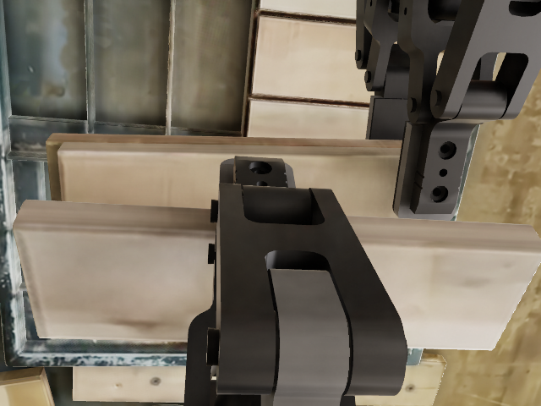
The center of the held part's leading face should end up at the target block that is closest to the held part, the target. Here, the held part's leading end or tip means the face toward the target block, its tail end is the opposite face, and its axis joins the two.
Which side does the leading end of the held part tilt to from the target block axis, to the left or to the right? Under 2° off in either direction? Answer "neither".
Right

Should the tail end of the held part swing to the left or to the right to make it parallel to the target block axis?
Right

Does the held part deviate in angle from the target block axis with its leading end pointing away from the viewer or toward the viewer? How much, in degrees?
13.9° toward

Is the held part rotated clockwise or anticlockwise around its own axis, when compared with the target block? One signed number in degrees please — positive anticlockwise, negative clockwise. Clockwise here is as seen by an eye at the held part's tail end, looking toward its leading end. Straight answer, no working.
-1.1

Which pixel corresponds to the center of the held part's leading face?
[280, 268]

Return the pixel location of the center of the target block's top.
[258, 211]

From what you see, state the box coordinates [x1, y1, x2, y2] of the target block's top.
[55, 150, 447, 268]

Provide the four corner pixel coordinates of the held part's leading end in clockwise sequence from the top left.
[24, 197], [531, 222], [480, 323], [48, 309]

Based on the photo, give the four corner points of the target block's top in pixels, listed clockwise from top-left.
[55, 150], [447, 156], [427, 263], [66, 268]

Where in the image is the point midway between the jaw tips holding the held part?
[248, 240]

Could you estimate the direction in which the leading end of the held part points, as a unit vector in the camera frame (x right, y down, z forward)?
[-0.04, -0.62, 0.78]

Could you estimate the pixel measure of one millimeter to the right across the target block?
2.6

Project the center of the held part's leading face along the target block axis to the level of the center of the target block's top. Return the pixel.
[263, 211]
